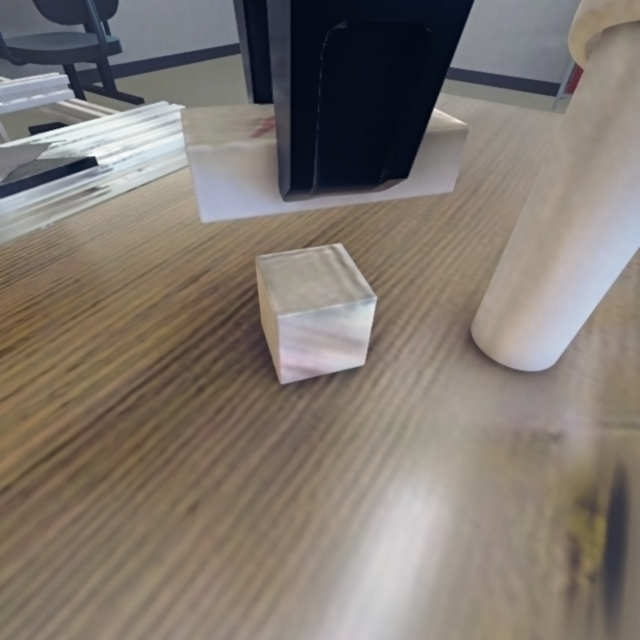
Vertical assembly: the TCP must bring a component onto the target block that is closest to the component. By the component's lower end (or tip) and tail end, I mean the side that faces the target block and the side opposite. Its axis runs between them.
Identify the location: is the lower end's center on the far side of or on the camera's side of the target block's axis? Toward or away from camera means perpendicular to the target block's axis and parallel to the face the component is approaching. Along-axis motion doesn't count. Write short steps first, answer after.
Lower end at [318, 182], target block at [312, 274]
Gap along the axis ≈ 25.1 mm
Pushed straight on, it lands at [316, 264]
Its miss has a component of 10.4 px away from the camera
Scale that way ≈ 2.06 px/mm
Offset = 10.4 / 2.06 = 5.0 mm
Answer: far side
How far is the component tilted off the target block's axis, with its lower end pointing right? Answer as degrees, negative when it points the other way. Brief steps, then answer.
Lower end at [318, 182]
10 mm back along its center line: [319, 139]
If it were straight, that would be at [320, 140]
The difference has a component of 0.5 px left
At about 4.31 px/mm, that's 0.5 / 4.31 = 0.1 mm
Its tail end leans asin(0.1 / 10) = 1° that way, so its lower end points right
Answer: 1
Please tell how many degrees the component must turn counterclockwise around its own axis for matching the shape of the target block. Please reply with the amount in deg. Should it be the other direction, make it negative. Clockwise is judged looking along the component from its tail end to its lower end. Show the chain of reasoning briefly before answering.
Across its lower end, its midline runs from [196, 195] to [424, 170]
Matched to the target block, that would run from [196, 196] to [423, 170]
So it's rolled about 1° clockwise
Answer: 1
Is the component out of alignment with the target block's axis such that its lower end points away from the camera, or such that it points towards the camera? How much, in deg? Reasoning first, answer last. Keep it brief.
Lower end at [318, 182]
10 mm back along its center line: [319, 139]
If it were straight, that would be at [320, 140]
The difference has a component of 0.4 px away from the camera
At about 1.52 px/mm, that's 0.4 / 1.52 = 0.3 mm
Its tail end leans asin(0.3 / 10) = 2° that way, so its lower end points towards the camera
Answer: 2 deg towards
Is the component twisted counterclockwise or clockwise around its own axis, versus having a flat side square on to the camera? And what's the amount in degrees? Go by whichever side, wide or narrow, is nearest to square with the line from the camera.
18 deg counterclockwise
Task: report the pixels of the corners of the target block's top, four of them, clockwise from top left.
[253, 254], [342, 241], [378, 297], [274, 317]
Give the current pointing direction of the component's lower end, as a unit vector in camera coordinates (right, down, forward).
[-0.02, 0.74, 0.68]
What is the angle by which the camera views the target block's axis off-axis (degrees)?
53
